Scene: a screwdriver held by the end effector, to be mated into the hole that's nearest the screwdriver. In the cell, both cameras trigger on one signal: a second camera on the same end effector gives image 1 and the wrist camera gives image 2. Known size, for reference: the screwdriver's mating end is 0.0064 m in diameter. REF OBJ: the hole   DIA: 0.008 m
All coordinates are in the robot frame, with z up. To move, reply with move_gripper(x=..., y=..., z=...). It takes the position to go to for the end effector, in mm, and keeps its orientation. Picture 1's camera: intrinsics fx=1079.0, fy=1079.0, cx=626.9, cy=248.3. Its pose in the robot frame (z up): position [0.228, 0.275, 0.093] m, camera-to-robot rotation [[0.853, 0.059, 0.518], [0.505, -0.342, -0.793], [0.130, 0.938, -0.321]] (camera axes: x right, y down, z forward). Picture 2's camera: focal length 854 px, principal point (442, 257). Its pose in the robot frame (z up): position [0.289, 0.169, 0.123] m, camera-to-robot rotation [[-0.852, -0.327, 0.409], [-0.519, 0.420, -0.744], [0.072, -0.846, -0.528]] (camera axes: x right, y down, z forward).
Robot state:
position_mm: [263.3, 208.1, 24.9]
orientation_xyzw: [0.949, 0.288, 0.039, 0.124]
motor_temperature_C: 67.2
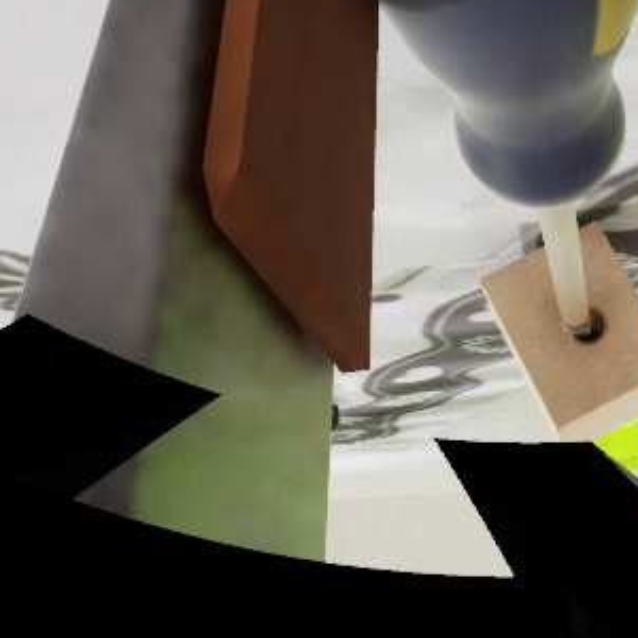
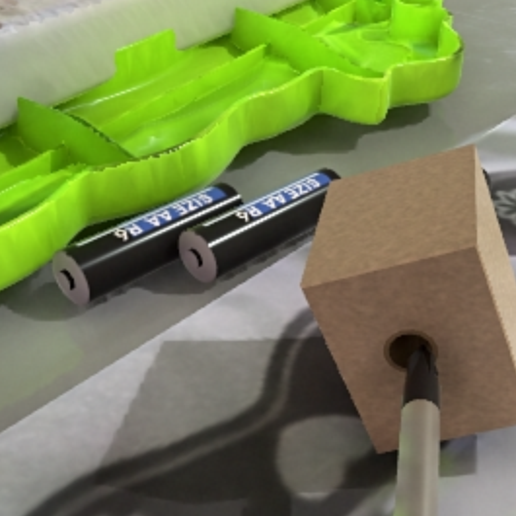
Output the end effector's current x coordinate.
263.3

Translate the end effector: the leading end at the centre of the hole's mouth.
move_gripper(x=265.6, y=208.6, z=23.2)
